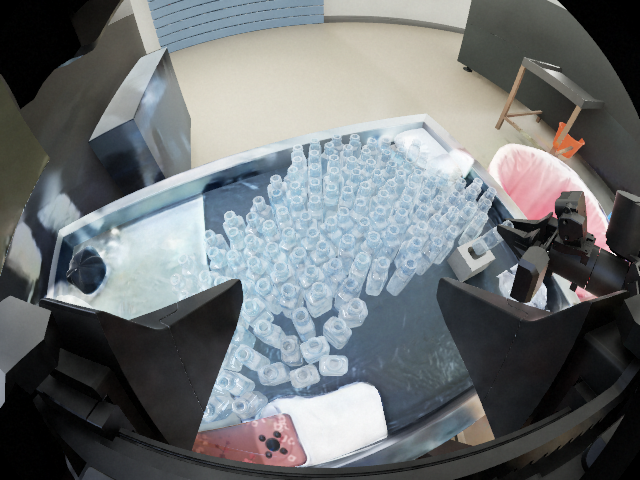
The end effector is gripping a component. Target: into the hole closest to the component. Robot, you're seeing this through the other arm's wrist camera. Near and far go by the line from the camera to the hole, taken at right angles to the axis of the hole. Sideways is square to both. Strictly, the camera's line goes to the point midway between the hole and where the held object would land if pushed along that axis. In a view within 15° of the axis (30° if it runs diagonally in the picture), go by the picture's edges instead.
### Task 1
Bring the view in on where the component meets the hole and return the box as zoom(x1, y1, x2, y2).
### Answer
zoom(440, 170, 540, 270)
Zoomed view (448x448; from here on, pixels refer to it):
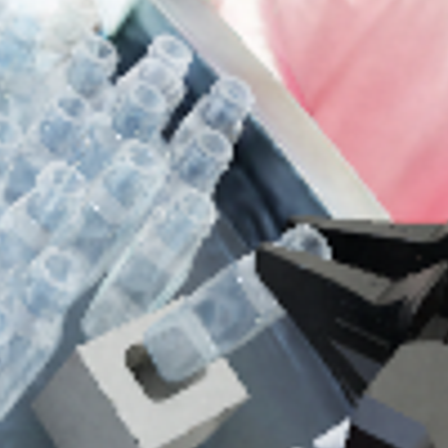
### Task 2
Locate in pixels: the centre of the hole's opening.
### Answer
[166, 363]
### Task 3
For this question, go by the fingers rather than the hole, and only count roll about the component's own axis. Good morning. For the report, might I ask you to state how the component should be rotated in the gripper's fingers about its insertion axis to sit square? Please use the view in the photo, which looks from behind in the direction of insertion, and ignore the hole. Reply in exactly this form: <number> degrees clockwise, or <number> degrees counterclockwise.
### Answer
10 degrees counterclockwise
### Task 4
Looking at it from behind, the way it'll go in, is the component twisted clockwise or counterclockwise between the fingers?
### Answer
clockwise
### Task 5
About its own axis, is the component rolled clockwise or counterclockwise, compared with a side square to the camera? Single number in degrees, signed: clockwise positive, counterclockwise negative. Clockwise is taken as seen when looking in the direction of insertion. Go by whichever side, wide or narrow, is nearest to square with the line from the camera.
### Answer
5
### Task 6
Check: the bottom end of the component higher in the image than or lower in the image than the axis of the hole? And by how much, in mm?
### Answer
Higher, 0.6 mm
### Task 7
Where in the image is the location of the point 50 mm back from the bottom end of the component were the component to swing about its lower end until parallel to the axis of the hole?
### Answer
[243, 272]
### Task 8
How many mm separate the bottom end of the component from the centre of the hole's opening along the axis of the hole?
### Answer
5.2 mm
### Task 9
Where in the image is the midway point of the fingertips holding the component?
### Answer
[270, 247]
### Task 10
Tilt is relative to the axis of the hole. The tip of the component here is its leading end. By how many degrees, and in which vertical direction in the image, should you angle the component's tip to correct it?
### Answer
9° down
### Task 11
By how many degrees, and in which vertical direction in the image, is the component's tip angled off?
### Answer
9° up
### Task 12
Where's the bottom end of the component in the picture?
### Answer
[179, 347]
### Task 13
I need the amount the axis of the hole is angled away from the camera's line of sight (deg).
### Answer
43 degrees
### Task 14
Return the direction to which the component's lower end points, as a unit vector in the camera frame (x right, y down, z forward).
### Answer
[-0.07, 0.41, 0.91]
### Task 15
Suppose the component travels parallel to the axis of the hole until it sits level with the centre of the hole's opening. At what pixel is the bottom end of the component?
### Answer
[173, 354]
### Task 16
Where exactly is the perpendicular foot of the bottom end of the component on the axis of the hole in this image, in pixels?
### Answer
[173, 356]
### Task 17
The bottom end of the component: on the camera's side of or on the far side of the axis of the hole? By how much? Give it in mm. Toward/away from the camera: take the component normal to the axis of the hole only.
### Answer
Can't tell exactly from this view: probably between 2.0 mm to the far side and 12.0 mm to the far side. A closer look or another angle would help.
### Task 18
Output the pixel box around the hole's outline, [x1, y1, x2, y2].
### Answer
[124, 327, 207, 401]
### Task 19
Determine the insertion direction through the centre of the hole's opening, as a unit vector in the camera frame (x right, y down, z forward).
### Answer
[0.01, 0.53, 0.85]
